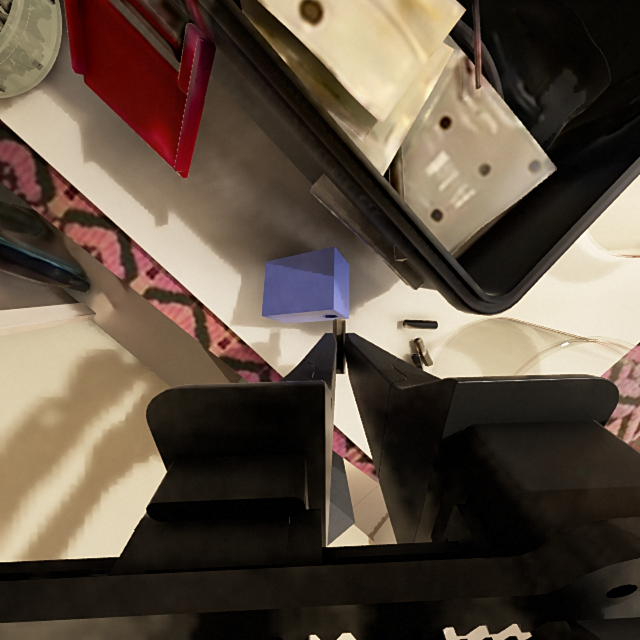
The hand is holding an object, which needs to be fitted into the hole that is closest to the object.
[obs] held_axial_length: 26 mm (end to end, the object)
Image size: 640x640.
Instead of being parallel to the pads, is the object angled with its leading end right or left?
Right
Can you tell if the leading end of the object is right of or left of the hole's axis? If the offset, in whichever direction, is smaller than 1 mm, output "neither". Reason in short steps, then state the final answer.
Leading end at [339, 319], hole at [330, 316]
Gap along the axis ≈ 2.6 mm
Pushed straight in, it lands at [339, 314]
Its miss has a component of 9.3 px right
Scale that way ≈ 1.99 px/mm
Offset = 9.3 / 1.99 = 4.7 mm
So: Right
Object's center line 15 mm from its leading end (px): [339, 350]
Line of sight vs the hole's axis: 77°
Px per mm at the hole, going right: 1.9
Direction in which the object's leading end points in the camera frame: [0.02, -0.98, 0.18]
